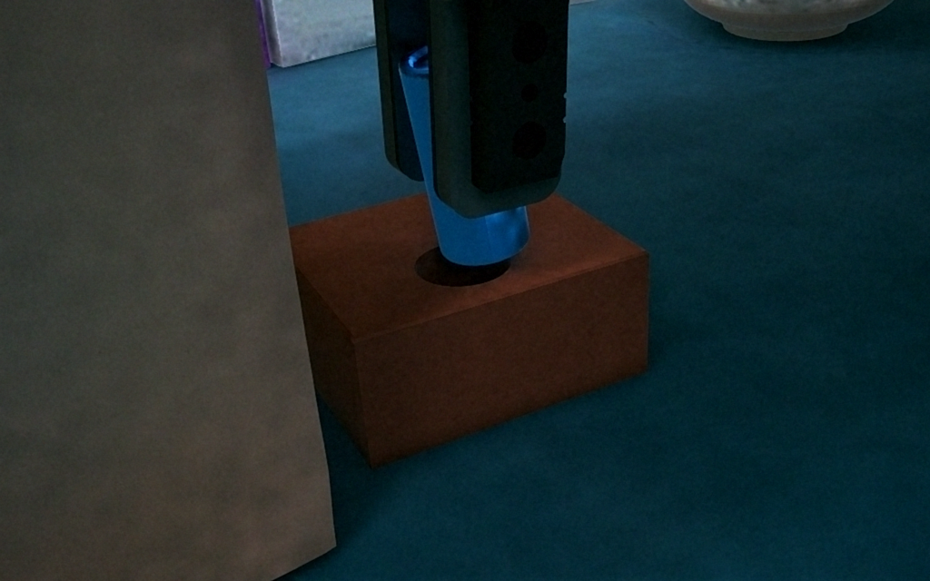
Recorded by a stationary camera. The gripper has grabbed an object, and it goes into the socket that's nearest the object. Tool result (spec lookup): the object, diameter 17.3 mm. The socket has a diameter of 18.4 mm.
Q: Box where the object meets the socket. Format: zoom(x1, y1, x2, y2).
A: zoom(330, 110, 610, 390)
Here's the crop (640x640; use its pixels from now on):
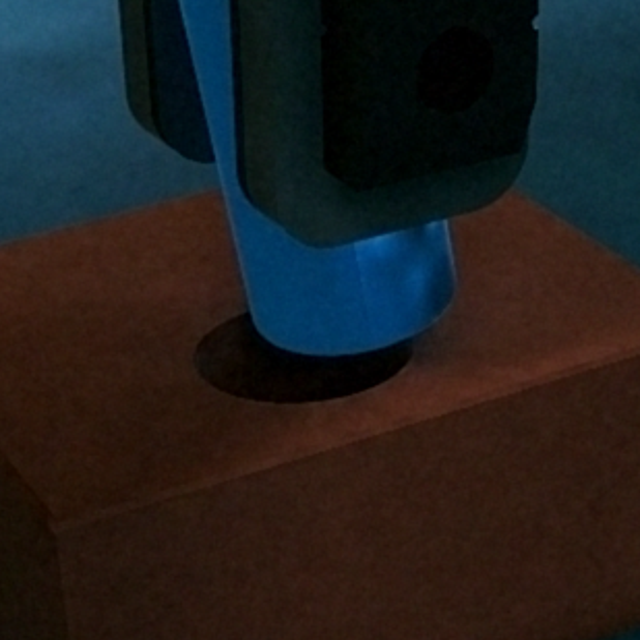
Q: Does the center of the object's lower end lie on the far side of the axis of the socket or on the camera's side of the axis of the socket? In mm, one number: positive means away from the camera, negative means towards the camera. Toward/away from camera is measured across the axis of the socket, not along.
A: 3.0
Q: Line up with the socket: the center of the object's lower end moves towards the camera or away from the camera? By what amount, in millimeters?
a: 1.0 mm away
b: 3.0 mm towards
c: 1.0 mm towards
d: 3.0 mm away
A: b
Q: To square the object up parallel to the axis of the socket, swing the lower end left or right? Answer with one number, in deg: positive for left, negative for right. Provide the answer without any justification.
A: 6.8
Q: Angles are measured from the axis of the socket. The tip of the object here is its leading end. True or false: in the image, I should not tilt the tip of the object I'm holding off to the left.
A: False
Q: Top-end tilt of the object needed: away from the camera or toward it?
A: The top end needs tilting 4.2° away from the camera.
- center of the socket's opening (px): (303, 350)
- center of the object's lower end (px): (355, 301)
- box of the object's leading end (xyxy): [253, 248, 456, 358]
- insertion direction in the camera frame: [0.07, 0.88, 0.48]
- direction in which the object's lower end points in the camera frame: [0.18, 0.82, 0.54]
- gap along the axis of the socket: 2.7 mm
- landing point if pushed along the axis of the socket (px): (356, 330)
